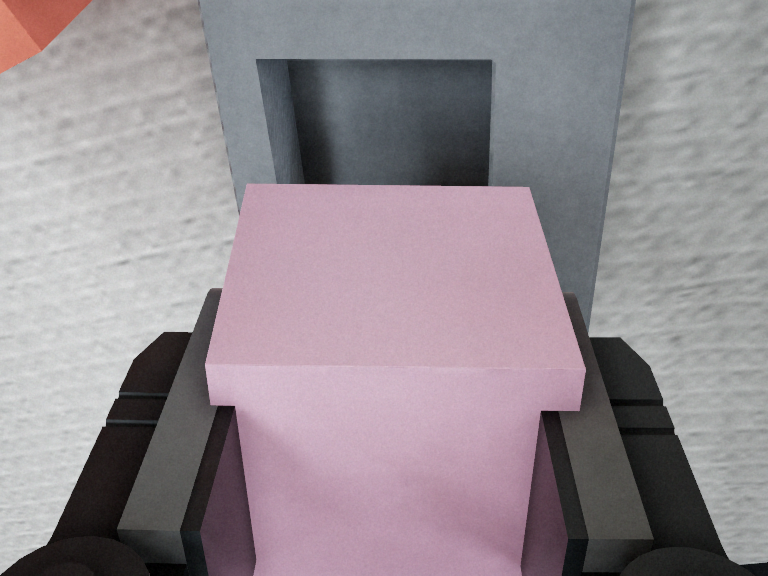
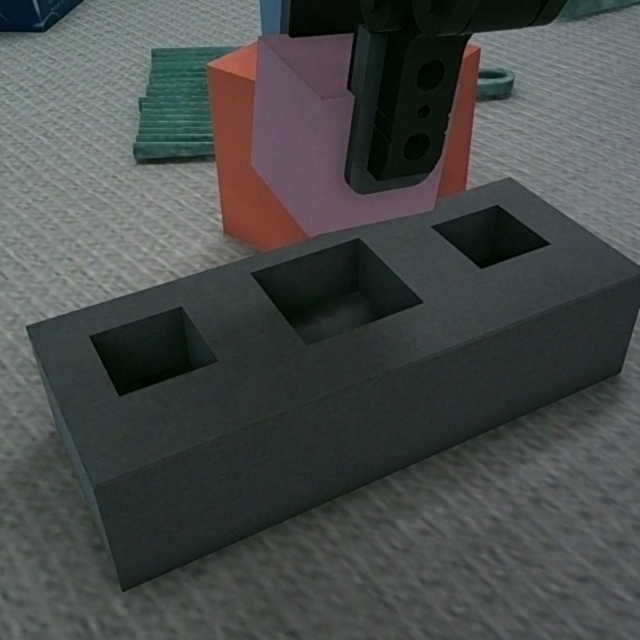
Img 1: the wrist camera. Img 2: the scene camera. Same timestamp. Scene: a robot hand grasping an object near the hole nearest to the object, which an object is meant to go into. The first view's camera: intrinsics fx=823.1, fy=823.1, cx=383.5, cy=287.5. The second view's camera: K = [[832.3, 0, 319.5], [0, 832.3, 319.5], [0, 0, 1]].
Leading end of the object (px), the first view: (391, 301)
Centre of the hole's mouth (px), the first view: (381, 164)
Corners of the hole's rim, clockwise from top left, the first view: (255, 59), (497, 55), (489, 255), (286, 253)
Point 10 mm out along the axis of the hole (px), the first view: (375, 196)
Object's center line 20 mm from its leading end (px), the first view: (388, 401)
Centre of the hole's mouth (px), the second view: (335, 287)
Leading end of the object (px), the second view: (340, 187)
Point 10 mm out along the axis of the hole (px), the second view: (335, 258)
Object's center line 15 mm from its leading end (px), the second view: (347, 133)
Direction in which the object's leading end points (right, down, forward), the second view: [-0.10, 0.76, 0.64]
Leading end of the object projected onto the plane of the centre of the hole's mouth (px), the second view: (340, 295)
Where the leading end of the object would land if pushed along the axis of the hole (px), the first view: (406, 167)
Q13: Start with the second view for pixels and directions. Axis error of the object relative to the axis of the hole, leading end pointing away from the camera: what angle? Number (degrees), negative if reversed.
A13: 1
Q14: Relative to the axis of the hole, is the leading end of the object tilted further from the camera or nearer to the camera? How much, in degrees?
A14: 1 deg further
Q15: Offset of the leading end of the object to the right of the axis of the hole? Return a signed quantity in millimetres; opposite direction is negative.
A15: 2
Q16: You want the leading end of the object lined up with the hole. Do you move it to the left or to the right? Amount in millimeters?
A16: 2 mm left
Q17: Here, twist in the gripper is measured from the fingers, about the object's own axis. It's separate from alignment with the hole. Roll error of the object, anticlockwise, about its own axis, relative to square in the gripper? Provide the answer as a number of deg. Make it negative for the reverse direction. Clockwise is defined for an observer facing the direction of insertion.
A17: 1
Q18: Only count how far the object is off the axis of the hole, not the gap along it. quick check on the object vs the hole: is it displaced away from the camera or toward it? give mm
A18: toward the camera, 4 mm
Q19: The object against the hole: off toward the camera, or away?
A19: toward the camera
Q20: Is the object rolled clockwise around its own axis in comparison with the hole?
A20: Yes
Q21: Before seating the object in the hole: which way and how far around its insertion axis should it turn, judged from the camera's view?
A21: counterclockwise 2°
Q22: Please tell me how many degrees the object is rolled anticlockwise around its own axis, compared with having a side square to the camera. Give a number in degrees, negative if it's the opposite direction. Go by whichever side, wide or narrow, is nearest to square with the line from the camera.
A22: 31
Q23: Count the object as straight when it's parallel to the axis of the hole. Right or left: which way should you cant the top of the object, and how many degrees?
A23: Left, 6 degrees
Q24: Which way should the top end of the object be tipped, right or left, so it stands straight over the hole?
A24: It should be tipped left.
